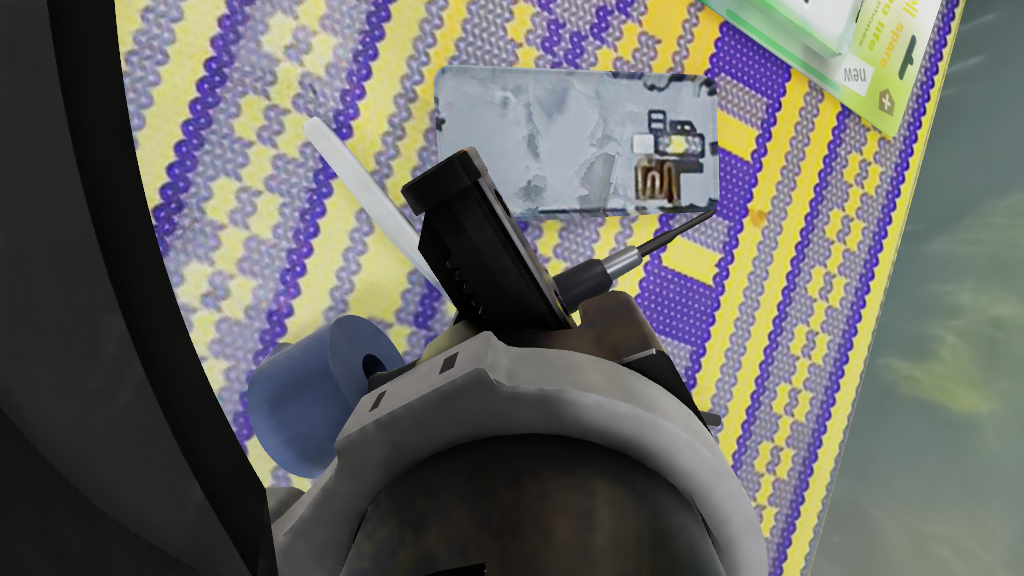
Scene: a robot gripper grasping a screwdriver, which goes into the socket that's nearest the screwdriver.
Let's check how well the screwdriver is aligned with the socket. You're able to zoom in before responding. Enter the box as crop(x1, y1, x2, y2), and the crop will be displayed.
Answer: crop(280, 320, 470, 510)
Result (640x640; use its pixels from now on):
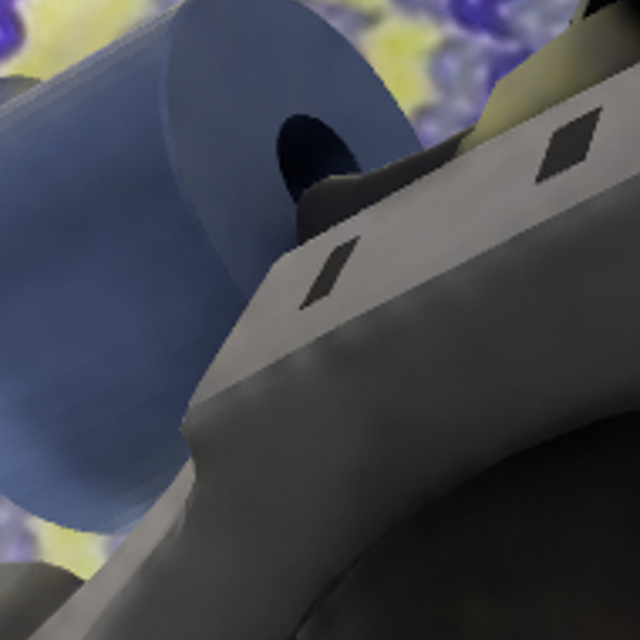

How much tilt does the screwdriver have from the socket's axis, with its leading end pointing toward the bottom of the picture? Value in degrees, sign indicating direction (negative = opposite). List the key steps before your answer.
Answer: Leading end at (338, 254)
10 mm back along its center line: (415, 212)
If it were straight, that would be at (415, 214)
The difference has a component of 1.2 px toward the top of the picture
At about 9.52 px/mm, that's 1.2 / 9.52 = 0.1 mm
Its rear end leans asin(0.1 / 10) = 1° that way, so its leading end points toward the bottom of the picture
Final answer: 1

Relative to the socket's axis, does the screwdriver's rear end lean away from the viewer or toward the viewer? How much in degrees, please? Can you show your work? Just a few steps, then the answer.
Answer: If it were straight, the screwdriver would be seen about 60° from end-on
It's seen about 62° from end-on
Its rear end leans 62 - 60 = 2° away from the viewer, so its leading end points toward the viewer
Final answer: Away, 2 degrees

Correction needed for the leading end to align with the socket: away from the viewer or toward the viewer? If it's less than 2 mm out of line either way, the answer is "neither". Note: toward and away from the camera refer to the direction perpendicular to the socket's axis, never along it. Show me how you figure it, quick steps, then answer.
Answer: Leading end at (338, 254), socket at (326, 179)
Gap along the axis ≈ 3.0 mm
Pushed straight in, it lands at (316, 266)
Its miss has a component of 49.1 px toward the viewer
Scale that way ≈ 4.81 px/mm
Offset = 49.1 / 4.81 = 10.2 mm
Final answer: Away
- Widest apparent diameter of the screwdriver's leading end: 147 px
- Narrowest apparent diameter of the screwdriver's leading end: 72 px
